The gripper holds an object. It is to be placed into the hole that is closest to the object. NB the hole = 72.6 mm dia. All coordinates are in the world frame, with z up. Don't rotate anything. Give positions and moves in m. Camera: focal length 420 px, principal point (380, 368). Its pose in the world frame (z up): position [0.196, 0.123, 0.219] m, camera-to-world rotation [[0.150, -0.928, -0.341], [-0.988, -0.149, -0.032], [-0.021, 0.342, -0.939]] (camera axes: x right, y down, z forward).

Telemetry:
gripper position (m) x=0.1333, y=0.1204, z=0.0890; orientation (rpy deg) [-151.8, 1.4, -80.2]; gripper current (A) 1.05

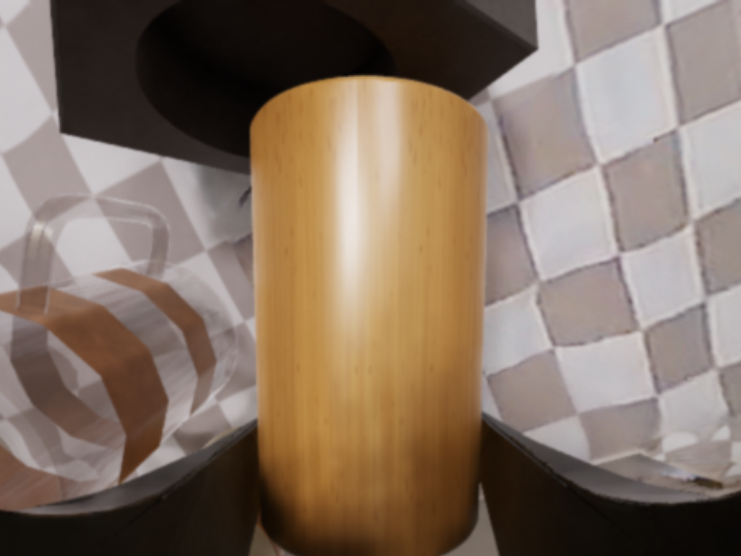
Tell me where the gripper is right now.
x=0.1333, y=0.1204, z=0.0890
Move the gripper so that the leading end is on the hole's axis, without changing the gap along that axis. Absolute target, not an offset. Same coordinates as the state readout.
x=0.1305, y=0.1464, z=0.0972
